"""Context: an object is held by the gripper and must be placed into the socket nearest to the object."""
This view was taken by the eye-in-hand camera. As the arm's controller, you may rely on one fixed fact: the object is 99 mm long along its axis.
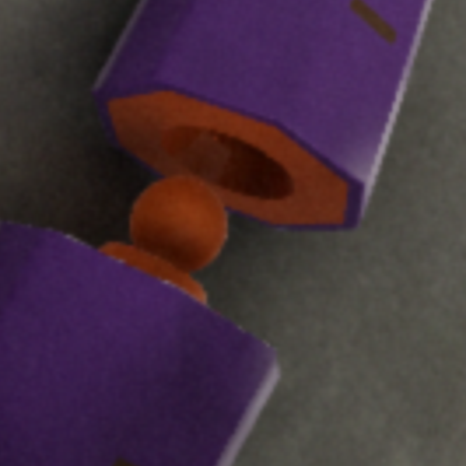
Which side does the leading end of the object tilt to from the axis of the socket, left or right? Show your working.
Leading end at (200, 183)
30 mm back along its center line: (75, 418)
If it were straight, that would be at (87, 422)
The difference has a component of 12.2 px left
At about 9.3 px/mm, that's 12.2 / 9.3 = 1.3 mm
Its rear end leans asin(1.3 / 30) = 2° that way, so its leading end points right
So: right
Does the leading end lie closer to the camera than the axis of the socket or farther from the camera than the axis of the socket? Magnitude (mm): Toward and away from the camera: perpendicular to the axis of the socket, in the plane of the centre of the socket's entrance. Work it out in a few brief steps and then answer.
Leading end at (200, 183), socket at (227, 162)
Gap along the axis ≈ 5.4 mm
Pushed straight in, it lands at (218, 142)
Its miss has a component of 14.4 px closer to the camera
Scale that way ≈ 2.97 px/mm
Offset = 14.4 / 2.97 = 4.8 mm
So: 4.8 mm closer
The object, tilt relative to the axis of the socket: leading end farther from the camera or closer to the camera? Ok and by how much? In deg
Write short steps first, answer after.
If it were straight, the object would be seen about 71° from end-on
It's seen about 75° from end-on
Its rear end leans 75 - 71 = 4° farther from the camera, so its leading end points closer to the camera
So: 4 degrees closer
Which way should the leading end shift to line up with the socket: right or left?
right
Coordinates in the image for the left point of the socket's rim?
(163, 134)
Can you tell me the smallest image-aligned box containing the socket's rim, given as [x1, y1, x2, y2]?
[163, 125, 292, 196]
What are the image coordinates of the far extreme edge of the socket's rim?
(217, 183)
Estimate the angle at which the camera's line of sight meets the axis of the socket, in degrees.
70
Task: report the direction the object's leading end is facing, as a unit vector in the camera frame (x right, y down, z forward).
[0.47, -0.81, 0.36]
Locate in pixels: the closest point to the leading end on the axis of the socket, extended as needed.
(209, 202)
